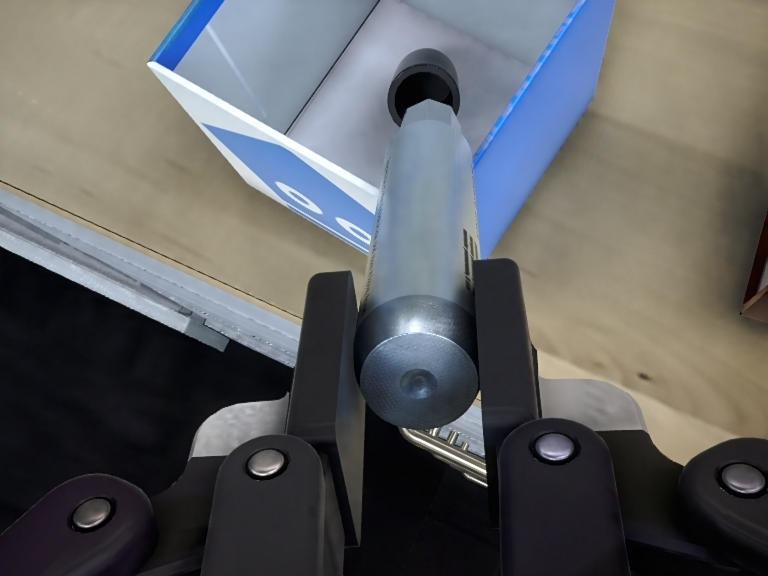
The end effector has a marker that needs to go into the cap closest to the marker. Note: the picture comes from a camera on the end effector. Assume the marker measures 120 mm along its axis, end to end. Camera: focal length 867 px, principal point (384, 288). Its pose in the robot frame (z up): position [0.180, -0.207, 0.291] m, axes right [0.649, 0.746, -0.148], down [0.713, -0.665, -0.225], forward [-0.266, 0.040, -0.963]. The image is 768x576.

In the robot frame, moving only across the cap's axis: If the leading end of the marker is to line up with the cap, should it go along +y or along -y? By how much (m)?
0.002 m -y

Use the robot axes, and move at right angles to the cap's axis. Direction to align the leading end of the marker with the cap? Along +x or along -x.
-x

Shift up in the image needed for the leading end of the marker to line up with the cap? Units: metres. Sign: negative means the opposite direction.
-0.001

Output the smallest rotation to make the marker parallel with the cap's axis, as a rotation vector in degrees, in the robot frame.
[-3, -3, 0]

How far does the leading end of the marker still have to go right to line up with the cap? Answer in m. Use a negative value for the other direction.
-0.003

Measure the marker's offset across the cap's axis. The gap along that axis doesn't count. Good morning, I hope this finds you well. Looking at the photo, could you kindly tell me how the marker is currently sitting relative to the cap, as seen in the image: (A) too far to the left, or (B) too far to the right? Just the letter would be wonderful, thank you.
B

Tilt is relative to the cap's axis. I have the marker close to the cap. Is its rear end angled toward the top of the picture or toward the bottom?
Bottom

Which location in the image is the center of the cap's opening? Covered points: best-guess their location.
(423, 101)

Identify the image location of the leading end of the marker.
(430, 128)

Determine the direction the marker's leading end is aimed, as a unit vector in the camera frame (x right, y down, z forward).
[0.06, -0.48, 0.87]

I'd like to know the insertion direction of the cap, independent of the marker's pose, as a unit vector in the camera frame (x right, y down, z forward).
[0.07, -0.42, 0.91]

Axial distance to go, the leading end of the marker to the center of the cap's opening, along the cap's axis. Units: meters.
Can't tell exactly when looking along the axis: roughly 0.027 to 0.055 m. A look from the side would settle it.

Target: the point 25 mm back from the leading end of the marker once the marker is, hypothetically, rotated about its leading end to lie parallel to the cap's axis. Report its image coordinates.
(427, 155)

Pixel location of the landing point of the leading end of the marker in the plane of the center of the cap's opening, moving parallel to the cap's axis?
(432, 99)
